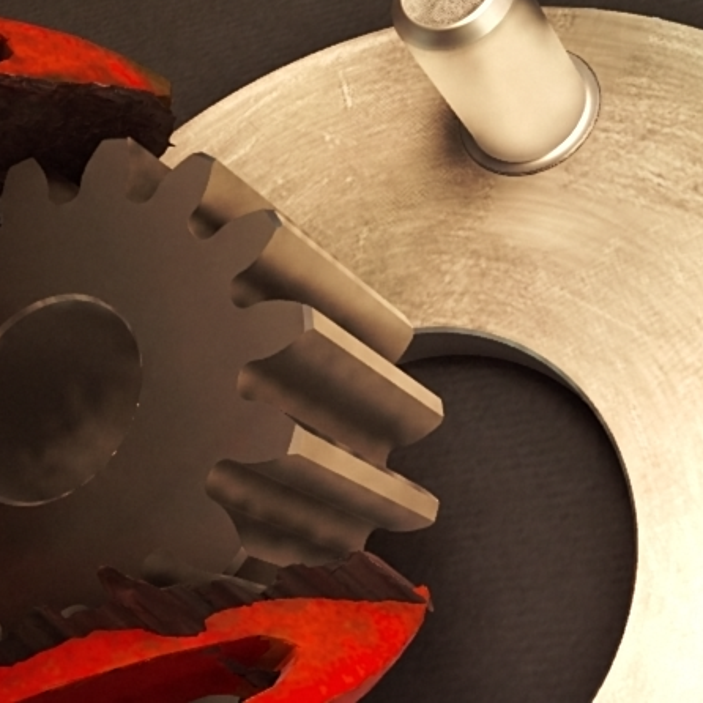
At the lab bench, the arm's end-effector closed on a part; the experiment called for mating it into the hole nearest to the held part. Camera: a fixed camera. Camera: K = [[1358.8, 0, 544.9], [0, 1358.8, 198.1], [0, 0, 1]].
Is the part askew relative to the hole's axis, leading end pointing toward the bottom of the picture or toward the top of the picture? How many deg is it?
up, 3.0°
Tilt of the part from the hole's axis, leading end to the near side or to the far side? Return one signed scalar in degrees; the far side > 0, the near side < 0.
2.6
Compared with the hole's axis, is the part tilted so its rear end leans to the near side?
yes
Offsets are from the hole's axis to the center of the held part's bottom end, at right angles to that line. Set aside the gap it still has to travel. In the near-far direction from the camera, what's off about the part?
It's too far from the camera.
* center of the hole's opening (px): (398, 557)
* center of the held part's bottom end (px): (224, 473)
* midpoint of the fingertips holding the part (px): (215, 377)
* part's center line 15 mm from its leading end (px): (128, 431)
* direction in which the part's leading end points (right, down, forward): [0.31, 0.39, 0.87]
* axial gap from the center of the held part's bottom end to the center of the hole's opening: 26 mm
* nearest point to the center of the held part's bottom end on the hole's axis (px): (275, 487)
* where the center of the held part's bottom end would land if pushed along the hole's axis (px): (353, 544)
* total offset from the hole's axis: 6 mm
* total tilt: 4.0°
